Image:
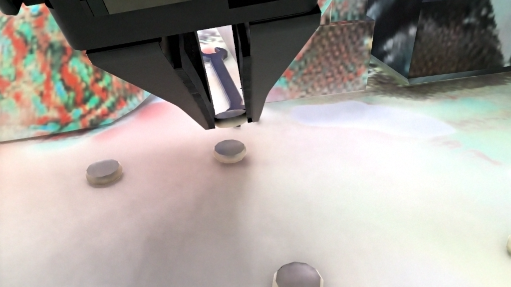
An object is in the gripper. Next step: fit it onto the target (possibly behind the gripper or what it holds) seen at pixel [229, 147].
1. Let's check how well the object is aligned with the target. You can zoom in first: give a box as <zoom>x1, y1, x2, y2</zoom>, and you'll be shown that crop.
<zoom>190, 90, 290, 190</zoom>
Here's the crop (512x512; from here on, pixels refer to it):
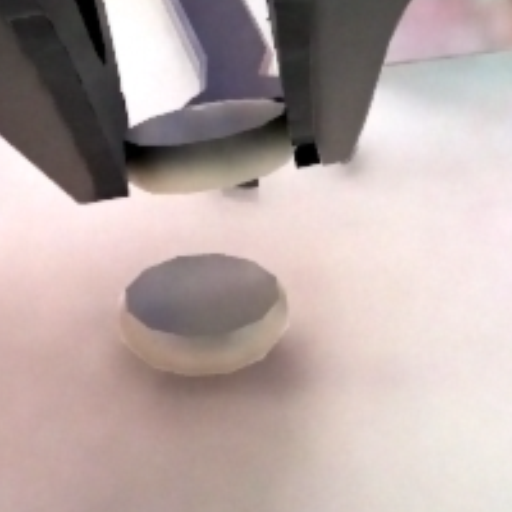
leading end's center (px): (213, 169)
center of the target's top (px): (202, 293)
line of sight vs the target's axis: 58°
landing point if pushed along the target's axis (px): (221, 302)
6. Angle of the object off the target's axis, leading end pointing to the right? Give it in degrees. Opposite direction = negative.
7
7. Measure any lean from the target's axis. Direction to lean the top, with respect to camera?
Toward the camera.
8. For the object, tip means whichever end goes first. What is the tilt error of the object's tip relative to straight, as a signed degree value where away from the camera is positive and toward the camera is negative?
-14°
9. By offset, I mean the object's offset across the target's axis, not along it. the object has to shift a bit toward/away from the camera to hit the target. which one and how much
away, 1.8 mm
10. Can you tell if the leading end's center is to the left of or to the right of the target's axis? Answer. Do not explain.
right
